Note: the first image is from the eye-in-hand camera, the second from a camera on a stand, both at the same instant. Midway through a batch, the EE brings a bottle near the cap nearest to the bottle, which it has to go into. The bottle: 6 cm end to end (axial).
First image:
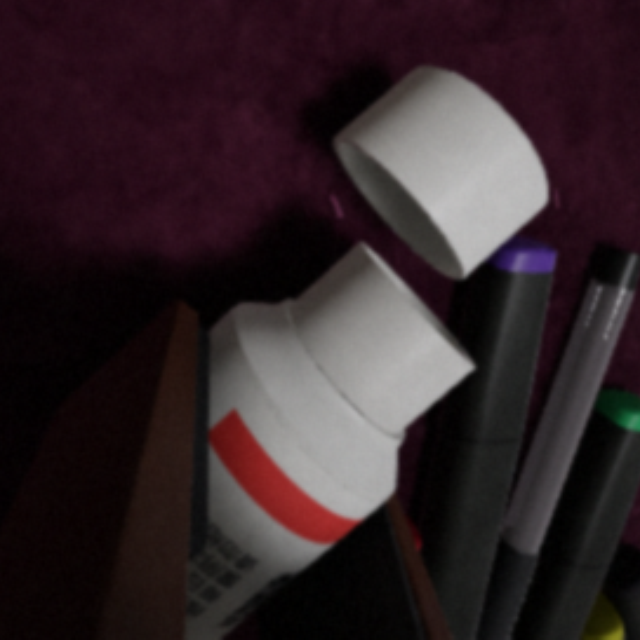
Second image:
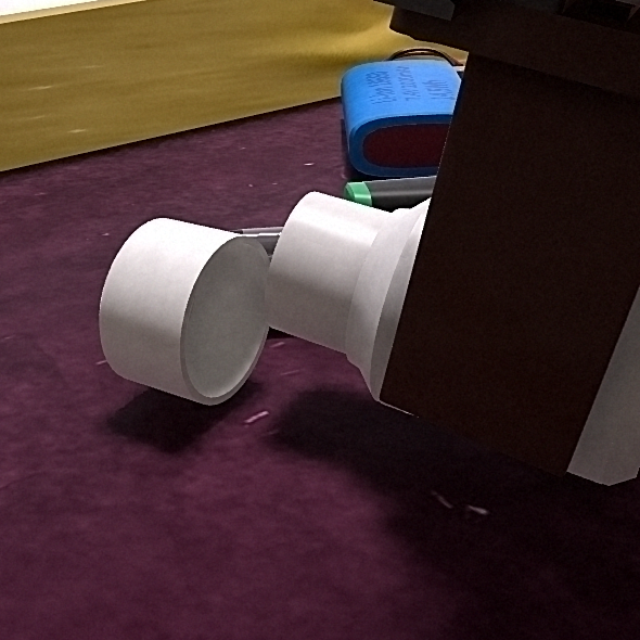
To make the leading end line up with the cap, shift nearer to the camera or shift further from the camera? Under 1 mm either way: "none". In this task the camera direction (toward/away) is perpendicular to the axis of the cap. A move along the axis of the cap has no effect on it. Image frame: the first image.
Further
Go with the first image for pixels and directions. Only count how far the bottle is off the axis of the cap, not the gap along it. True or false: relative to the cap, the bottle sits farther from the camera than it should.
False
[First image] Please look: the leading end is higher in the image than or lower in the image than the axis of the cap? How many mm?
Lower, 13 mm
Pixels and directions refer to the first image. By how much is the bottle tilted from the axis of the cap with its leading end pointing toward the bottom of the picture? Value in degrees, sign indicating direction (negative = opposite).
-1
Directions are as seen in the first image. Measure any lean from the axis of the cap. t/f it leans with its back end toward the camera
false
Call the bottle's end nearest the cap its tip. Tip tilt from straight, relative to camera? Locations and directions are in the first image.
10° toward the camera.
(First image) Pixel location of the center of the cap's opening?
(395, 208)
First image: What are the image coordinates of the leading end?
(416, 301)
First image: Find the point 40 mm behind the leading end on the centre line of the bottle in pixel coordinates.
(228, 467)
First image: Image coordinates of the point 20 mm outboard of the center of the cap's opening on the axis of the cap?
(301, 290)
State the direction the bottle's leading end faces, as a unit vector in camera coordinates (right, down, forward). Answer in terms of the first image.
[0.73, -0.68, -0.11]
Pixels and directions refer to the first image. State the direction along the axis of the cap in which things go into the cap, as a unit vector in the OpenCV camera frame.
[0.76, -0.65, 0.06]
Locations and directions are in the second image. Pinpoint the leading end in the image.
(295, 260)
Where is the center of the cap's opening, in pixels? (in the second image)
(229, 320)
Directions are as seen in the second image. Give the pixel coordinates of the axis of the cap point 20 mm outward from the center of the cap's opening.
(333, 349)
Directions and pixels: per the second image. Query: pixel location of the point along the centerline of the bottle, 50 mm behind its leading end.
(599, 356)
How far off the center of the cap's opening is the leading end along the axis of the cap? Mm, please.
8 mm
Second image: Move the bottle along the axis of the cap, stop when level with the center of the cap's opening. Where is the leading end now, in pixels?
(256, 251)
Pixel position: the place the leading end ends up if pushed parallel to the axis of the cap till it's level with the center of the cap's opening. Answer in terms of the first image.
(455, 267)
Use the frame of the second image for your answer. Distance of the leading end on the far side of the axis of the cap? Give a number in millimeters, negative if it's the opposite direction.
3
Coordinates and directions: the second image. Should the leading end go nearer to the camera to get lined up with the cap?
Yes
